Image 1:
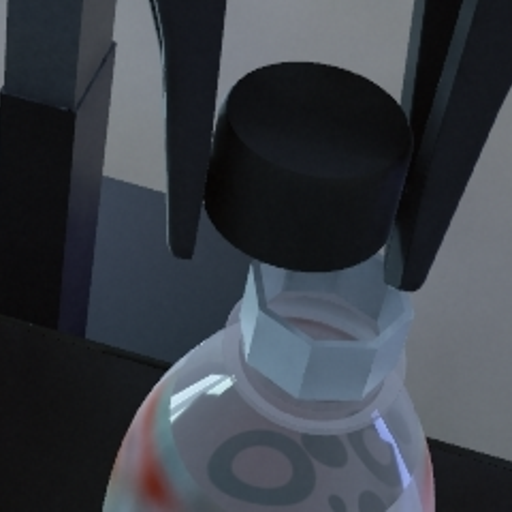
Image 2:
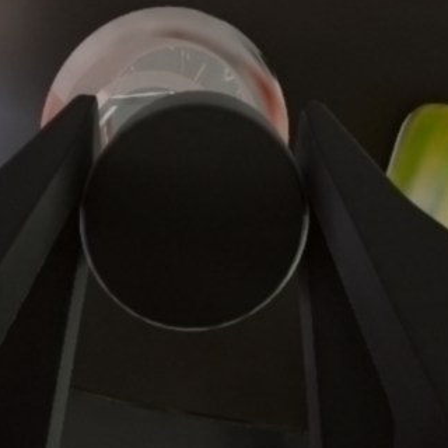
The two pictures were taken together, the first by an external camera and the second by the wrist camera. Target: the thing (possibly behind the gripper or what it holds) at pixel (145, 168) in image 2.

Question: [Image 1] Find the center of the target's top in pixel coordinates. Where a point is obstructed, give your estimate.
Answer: [332, 287]

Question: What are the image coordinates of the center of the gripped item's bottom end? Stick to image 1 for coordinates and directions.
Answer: [297, 202]

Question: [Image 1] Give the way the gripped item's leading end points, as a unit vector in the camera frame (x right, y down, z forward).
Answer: [-0.12, 0.79, 0.60]

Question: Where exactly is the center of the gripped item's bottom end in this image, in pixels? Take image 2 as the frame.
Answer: [195, 196]

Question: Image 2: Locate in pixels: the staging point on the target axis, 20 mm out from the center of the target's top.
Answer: [135, 186]

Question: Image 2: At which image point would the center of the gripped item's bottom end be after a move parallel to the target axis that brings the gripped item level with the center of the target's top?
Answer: [195, 181]

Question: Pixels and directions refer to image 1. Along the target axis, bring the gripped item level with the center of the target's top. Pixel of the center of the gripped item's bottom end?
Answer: [281, 272]

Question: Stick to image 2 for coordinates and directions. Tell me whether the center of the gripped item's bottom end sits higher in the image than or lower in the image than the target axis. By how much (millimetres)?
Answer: lower, 2.1 mm

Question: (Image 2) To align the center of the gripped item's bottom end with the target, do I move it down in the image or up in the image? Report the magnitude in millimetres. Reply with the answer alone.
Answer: up, 2.1 mm

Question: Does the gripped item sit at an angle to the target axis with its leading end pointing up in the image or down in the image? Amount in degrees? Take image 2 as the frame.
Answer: up, 3.9°

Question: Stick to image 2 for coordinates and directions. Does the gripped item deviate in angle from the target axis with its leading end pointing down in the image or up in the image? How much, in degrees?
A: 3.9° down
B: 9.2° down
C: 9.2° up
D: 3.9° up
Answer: D

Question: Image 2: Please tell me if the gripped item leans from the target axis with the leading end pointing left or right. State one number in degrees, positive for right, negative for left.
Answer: 0.3

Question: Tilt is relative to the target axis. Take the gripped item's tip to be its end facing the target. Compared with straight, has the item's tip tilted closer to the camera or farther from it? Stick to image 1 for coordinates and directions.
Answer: Closer to the camera.

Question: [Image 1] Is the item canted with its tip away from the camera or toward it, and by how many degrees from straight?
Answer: Tip toward the camera, 3.9°

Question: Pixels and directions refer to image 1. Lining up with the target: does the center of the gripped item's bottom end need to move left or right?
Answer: right

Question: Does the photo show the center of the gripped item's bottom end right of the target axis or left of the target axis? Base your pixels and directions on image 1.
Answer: left
